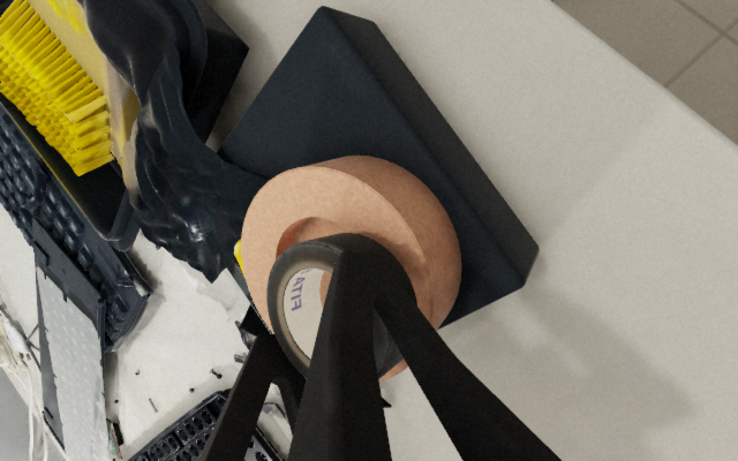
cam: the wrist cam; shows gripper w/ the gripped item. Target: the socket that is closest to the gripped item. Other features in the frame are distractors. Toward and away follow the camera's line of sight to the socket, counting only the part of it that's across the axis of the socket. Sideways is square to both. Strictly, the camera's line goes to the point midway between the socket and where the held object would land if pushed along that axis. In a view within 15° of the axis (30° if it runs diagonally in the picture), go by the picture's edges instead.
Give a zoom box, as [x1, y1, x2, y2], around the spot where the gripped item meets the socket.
[210, 71, 600, 461]
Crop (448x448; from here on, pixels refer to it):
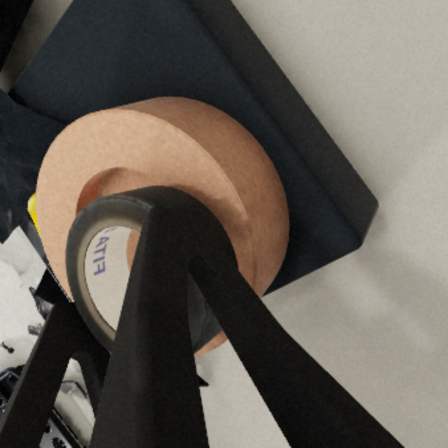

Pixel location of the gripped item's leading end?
(165, 269)

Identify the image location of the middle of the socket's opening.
(130, 242)

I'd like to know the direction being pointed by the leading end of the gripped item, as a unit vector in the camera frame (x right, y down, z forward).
[0.57, -0.17, 0.81]

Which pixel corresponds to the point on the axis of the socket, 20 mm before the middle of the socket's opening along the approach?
(92, 267)

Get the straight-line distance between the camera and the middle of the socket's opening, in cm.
15.9 cm

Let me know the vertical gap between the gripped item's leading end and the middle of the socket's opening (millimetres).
10.6 mm

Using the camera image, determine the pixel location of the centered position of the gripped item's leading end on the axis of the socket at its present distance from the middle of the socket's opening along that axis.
(111, 254)

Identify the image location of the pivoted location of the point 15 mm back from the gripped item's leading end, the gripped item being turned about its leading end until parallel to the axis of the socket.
(136, 293)

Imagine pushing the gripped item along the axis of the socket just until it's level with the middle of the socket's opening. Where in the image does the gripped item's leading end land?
(182, 255)

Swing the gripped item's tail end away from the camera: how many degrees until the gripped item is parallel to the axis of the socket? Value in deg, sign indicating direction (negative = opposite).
0

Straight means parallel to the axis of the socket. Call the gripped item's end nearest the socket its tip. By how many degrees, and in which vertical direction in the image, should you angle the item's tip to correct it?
8° up

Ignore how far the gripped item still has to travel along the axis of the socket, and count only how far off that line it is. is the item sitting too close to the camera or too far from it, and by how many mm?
too close to the camera, 14.9 mm

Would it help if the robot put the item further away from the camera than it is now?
Yes

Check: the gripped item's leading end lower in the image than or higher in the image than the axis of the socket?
lower

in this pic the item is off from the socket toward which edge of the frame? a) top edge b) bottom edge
b
